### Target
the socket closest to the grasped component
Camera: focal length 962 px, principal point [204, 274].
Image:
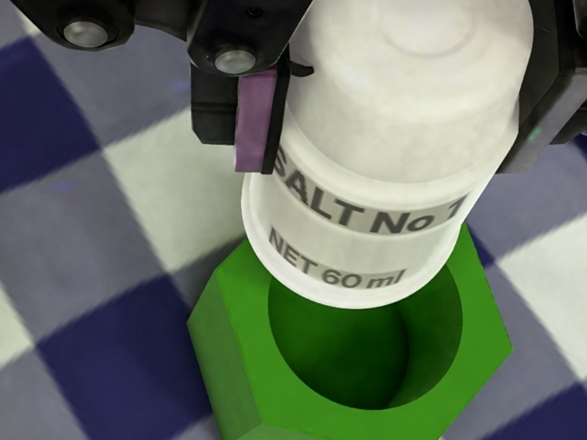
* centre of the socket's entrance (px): [366, 309]
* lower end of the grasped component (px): [350, 204]
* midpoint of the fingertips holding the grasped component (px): [373, 126]
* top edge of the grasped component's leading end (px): [345, 106]
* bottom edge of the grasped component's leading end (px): [355, 309]
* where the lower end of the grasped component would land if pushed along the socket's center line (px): [320, 241]
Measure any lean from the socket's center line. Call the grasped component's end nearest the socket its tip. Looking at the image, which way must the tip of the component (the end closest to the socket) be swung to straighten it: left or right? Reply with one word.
left
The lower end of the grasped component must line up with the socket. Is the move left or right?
right
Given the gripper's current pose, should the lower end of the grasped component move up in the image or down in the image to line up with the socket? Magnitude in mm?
15.6 mm down
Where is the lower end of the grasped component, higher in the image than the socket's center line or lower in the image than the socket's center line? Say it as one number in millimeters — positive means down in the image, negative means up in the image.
-15.6
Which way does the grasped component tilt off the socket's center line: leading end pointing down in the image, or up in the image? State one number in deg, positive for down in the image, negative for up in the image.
2
